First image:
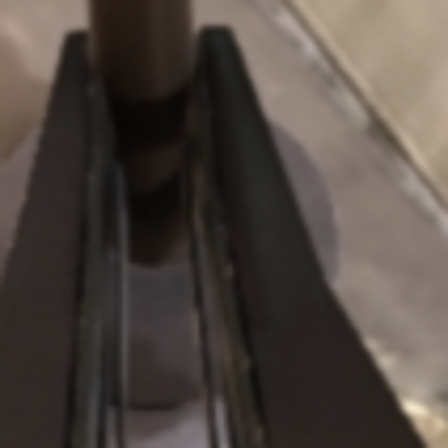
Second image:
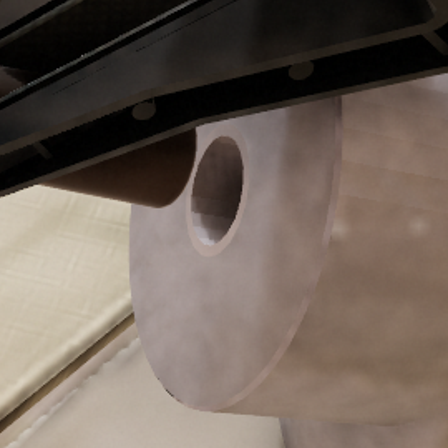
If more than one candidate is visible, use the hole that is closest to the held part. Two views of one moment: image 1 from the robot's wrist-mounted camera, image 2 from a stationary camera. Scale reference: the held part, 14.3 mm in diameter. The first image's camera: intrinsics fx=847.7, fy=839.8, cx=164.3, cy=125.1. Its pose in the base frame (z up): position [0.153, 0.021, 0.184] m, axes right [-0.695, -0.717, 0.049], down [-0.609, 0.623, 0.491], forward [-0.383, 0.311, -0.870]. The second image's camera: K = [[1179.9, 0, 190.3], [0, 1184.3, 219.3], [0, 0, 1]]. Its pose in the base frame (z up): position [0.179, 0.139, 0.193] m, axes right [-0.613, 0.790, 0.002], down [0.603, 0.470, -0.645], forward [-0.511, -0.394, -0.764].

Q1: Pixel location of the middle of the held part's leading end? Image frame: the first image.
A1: (152, 230)

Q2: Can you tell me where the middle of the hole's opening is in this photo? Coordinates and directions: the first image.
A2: (156, 226)

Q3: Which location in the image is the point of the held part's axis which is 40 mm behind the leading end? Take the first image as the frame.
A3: (142, 64)

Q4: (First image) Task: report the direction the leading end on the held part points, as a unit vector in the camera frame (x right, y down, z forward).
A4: [0.02, 0.58, 0.82]

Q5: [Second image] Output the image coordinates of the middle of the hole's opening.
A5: (216, 190)

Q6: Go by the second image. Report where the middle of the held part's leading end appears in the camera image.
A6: (177, 156)

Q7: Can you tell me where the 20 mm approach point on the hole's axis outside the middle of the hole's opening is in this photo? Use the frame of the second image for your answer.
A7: (81, 166)

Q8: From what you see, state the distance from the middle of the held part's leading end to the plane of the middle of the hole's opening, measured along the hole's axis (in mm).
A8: 9 mm

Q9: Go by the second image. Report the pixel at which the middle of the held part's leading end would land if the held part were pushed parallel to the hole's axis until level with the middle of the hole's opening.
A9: (234, 167)

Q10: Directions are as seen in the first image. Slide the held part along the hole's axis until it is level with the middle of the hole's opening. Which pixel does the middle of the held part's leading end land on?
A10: (154, 255)

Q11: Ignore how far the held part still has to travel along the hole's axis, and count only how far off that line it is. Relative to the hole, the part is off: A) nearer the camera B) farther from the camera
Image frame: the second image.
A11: A

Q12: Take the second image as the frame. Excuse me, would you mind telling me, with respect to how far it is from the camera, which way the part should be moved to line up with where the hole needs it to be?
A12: Farther from the camera

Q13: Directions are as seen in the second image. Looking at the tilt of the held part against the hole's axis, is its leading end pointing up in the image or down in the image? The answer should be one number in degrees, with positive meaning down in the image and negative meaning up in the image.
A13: 1

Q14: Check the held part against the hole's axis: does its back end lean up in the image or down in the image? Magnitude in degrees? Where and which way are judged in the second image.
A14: up, 1 deg

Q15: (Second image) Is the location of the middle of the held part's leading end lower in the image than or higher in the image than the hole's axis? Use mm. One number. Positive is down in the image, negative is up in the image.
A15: -3

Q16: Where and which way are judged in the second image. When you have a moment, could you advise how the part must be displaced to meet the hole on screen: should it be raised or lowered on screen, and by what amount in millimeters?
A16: Lowered, 3 mm
